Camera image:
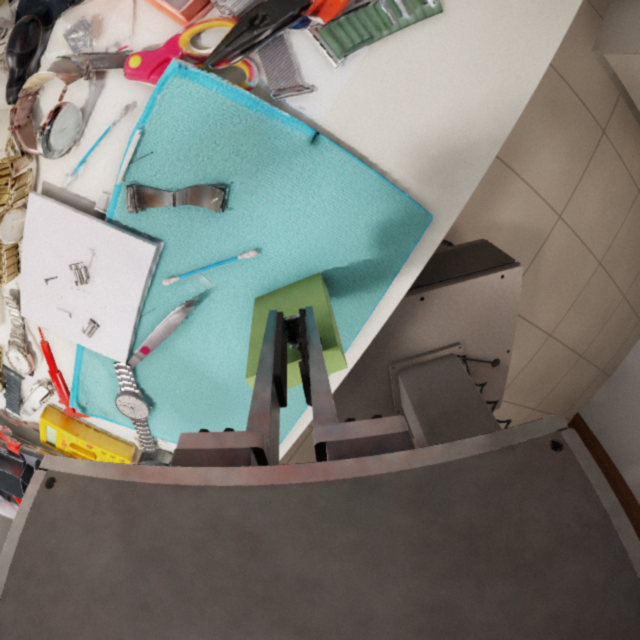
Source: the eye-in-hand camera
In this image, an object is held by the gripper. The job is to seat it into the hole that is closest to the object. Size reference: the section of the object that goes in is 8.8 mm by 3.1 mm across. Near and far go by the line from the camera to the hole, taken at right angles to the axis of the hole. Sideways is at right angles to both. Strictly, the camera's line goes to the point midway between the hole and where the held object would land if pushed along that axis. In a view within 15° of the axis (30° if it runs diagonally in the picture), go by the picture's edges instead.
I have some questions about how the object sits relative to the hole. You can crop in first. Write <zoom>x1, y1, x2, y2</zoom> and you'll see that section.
<zoom>260, 270, 360, 370</zoom>
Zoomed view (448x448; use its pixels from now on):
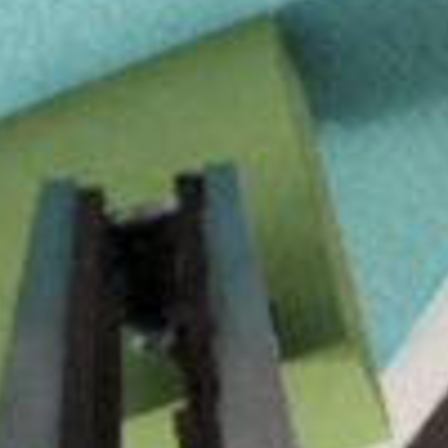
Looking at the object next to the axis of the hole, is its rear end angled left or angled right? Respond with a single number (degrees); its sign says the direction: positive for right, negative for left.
10
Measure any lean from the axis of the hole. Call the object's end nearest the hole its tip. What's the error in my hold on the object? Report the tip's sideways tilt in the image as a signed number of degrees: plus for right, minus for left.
-10°
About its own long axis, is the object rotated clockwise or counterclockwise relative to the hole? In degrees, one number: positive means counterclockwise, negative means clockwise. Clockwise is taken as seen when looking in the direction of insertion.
4
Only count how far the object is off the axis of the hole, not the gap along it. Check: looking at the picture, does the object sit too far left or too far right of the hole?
Too far left
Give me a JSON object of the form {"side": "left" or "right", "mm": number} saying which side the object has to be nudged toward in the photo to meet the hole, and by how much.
{"side": "right", "mm": 6}
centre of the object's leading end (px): (166,341)
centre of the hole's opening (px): (220,342)
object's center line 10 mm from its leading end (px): (145,273)
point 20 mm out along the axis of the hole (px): (151,210)
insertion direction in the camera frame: [0.36, 0.76, 0.55]
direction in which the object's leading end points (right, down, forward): [0.19, 0.81, 0.56]
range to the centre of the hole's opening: 17.0 cm
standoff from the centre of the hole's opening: 1 mm
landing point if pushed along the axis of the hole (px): (171,350)
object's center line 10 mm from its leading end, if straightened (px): (131,278)
